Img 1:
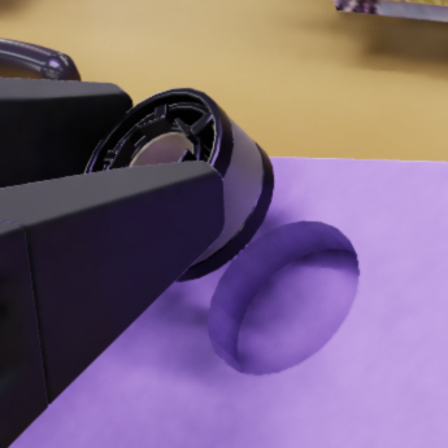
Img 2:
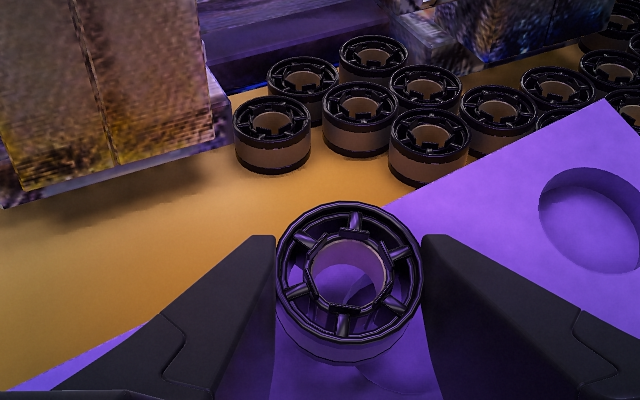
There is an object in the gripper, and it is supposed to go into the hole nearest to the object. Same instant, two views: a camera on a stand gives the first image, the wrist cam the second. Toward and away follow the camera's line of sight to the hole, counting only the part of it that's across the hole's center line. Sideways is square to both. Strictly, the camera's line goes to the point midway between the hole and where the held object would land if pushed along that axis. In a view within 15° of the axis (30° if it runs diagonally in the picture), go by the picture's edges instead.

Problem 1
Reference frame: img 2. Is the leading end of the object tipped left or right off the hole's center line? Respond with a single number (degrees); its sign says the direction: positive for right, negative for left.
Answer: 0
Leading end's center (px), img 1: (203, 208)
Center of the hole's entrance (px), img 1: (281, 296)
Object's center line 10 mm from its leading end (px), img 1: (165, 173)
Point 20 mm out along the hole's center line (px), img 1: (209, 228)
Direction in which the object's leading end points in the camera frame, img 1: [0.52, 0.45, 0.72]
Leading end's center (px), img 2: (342, 296)
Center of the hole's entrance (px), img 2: (406, 325)
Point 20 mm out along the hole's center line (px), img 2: (426, 288)
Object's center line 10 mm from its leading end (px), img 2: (347, 277)
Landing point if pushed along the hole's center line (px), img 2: (337, 317)
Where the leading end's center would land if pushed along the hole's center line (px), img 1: (244, 246)
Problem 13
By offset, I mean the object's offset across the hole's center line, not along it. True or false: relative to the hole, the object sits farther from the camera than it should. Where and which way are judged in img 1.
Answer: True
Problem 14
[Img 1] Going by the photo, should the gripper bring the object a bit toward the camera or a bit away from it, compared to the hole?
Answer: A bit toward the camera, 14 mm.
